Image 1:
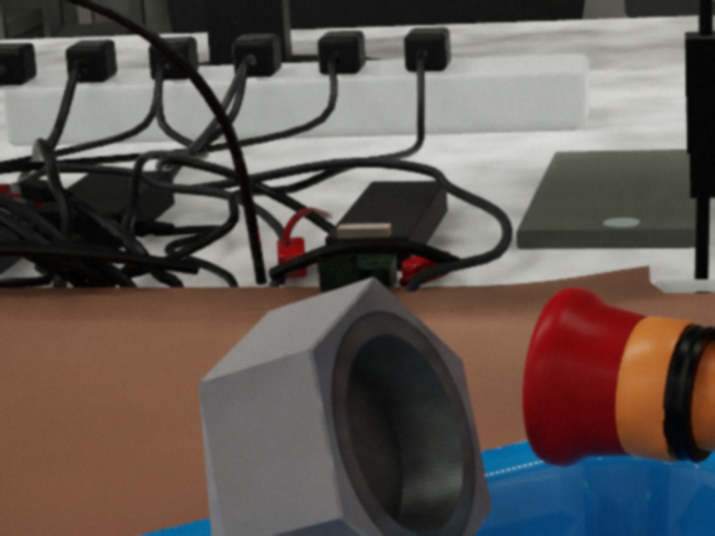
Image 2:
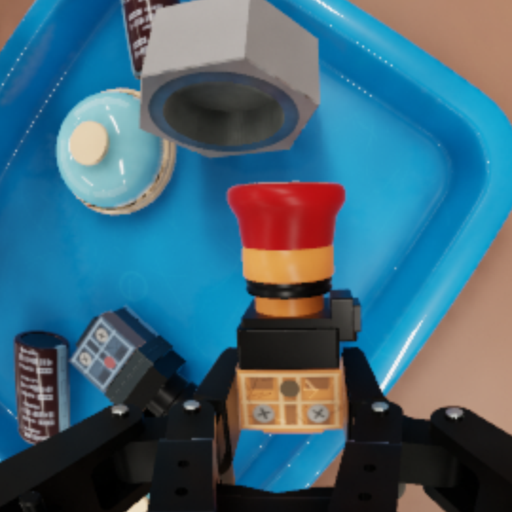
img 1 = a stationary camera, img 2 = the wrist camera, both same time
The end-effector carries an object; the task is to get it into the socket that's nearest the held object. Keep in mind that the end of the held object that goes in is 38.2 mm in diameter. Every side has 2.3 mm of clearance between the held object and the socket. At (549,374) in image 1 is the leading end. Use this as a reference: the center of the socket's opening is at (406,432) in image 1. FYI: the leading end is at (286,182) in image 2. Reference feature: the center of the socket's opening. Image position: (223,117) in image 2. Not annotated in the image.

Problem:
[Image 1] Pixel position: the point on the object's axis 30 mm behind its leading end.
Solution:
(684,392)
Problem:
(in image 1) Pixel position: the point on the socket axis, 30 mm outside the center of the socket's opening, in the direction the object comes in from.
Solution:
(528,399)
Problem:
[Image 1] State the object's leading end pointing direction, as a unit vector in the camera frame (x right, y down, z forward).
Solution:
[-0.89, -0.10, 0.45]
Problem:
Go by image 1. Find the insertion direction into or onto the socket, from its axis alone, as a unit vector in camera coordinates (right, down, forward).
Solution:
[-0.81, 0.27, 0.52]
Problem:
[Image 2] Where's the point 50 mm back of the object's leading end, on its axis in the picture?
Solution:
(290,332)
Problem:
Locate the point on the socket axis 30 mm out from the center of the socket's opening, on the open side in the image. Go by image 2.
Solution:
(217,197)
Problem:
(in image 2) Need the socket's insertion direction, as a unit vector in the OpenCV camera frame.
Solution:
[-0.03, -0.91, 0.42]
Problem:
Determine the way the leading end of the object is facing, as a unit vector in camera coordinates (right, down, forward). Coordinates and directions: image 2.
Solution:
[-0.02, -1.00, 0.05]
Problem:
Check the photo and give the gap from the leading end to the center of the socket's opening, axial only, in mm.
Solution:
25.0 mm
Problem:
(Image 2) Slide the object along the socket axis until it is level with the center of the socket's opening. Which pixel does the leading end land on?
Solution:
(286,115)
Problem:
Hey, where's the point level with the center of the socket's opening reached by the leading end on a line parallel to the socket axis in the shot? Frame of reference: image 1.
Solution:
(451,401)
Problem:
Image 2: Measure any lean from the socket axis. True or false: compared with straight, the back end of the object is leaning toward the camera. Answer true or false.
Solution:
false
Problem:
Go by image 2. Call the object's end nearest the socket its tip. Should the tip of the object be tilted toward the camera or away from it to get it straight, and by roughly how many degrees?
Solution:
Away from the camera, 22°
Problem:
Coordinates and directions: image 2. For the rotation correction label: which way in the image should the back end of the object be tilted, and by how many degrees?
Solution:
Left, 3°
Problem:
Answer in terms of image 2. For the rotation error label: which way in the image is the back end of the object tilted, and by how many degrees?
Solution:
Right, 3°
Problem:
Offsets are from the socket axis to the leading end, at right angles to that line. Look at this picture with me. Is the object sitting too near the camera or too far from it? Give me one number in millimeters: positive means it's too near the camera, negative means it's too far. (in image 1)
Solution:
-21.8 mm
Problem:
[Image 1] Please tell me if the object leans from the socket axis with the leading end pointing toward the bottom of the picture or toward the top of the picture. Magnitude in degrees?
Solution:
up, 22 deg
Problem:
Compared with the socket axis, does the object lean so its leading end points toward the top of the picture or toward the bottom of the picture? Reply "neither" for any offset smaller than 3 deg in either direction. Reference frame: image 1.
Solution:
up
